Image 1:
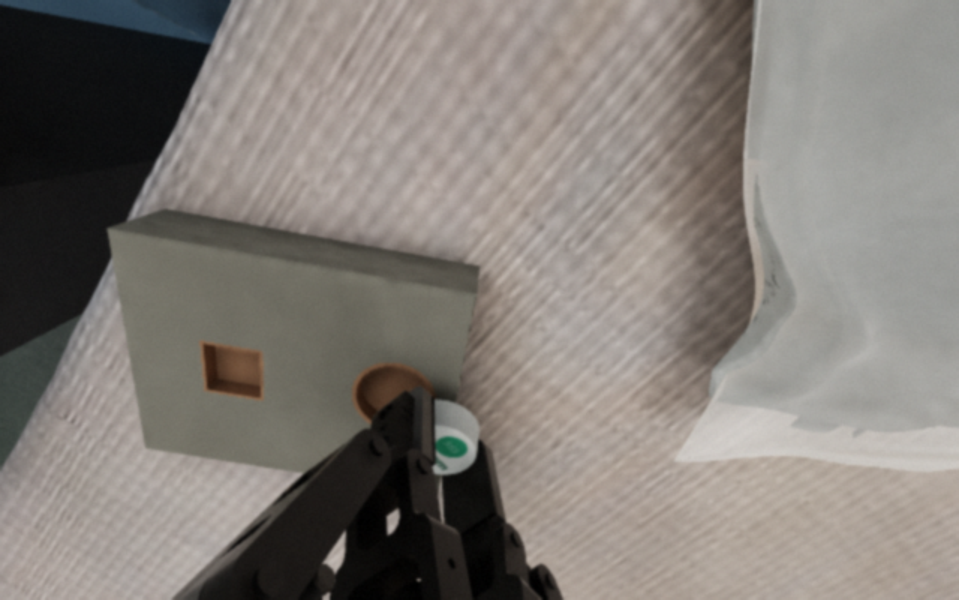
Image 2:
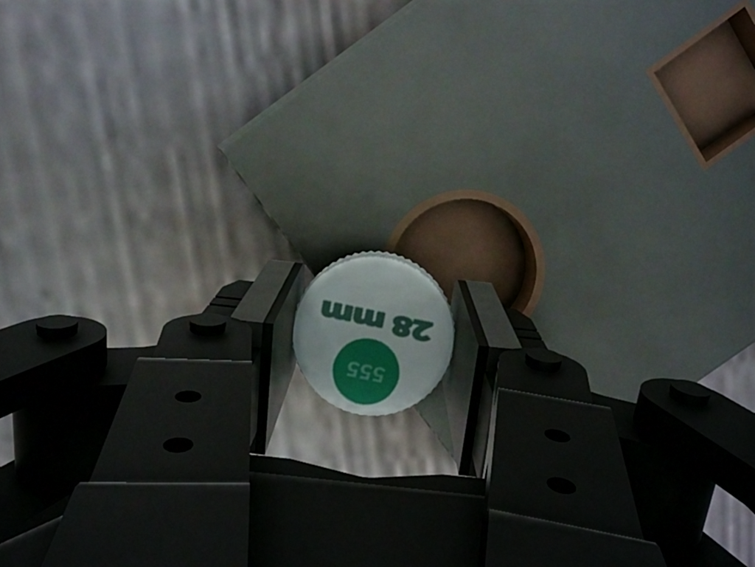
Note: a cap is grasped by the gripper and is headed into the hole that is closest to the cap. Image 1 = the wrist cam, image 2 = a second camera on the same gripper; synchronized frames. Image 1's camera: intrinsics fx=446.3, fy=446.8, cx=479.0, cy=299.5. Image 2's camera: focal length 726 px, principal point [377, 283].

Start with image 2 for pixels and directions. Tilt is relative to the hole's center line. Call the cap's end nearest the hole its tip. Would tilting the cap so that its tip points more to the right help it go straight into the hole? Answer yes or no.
no

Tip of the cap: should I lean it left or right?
Left.

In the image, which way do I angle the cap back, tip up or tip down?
Tip up

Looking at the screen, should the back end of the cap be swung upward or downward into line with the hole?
downward

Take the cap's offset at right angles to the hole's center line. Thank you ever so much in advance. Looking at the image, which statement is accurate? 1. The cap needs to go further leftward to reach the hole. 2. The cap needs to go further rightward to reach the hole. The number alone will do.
2

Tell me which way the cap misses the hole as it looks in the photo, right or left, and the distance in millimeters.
Left, 20 millimeters

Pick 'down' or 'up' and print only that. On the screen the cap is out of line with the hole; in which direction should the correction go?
up

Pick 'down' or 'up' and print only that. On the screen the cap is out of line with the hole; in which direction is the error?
down
